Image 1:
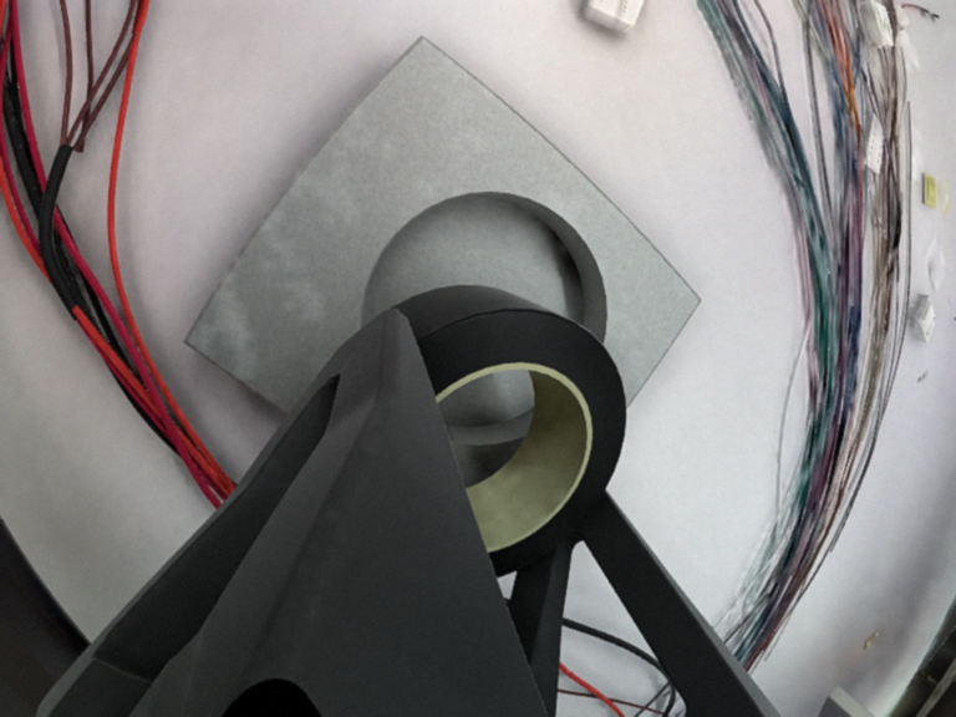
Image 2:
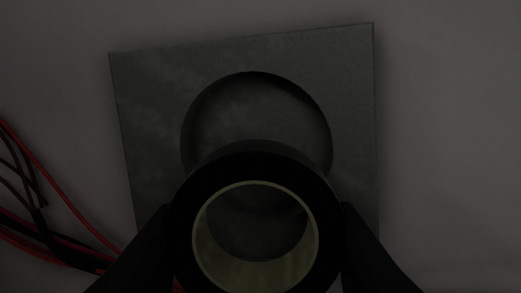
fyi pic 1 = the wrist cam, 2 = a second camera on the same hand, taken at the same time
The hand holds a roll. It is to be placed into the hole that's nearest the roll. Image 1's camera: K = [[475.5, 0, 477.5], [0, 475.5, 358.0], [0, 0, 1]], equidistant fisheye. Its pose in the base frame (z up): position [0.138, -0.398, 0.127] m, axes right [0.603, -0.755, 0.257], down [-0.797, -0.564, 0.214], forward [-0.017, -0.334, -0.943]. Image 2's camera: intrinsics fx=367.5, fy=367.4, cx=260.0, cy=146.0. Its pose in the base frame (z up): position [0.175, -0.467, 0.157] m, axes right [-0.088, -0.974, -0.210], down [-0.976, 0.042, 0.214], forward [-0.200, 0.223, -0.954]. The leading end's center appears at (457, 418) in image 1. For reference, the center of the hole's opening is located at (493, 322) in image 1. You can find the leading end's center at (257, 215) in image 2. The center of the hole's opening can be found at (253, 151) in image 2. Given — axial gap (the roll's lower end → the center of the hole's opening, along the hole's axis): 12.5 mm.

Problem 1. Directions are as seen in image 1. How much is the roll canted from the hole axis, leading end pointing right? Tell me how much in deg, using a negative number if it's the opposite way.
-9
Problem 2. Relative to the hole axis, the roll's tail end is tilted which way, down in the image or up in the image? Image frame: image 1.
down
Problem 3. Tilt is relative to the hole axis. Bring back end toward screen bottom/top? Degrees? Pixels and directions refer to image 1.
Toward screen top, 7°
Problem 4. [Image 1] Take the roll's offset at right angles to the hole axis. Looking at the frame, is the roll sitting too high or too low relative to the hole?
Too low
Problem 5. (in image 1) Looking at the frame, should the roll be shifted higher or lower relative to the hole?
Higher
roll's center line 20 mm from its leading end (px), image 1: (498, 466)
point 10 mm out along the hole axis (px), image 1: (506, 329)
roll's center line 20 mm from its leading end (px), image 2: (255, 240)
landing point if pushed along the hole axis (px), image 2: (263, 203)
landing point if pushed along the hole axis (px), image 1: (446, 401)
